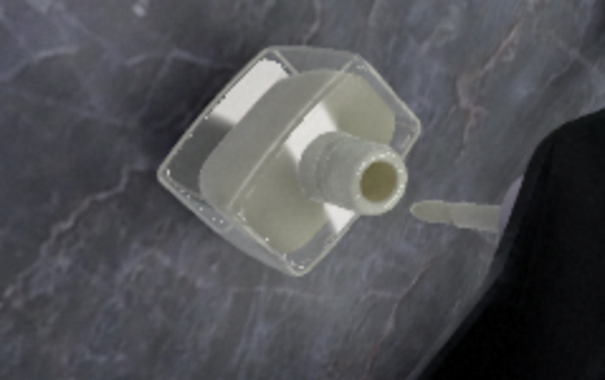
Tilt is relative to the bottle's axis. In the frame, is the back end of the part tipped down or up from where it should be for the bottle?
up
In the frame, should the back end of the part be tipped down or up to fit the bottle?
down
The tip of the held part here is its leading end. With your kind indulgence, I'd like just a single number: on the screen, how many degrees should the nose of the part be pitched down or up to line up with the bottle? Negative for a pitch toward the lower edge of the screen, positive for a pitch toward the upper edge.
+6°
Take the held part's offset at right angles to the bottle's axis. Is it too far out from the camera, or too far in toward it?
Too far out from the camera, 2.8 mm.
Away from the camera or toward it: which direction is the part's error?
Away from the camera.
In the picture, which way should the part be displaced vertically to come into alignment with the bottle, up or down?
Up
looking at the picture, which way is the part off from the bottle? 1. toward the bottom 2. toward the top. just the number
1
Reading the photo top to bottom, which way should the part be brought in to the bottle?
Toward the top
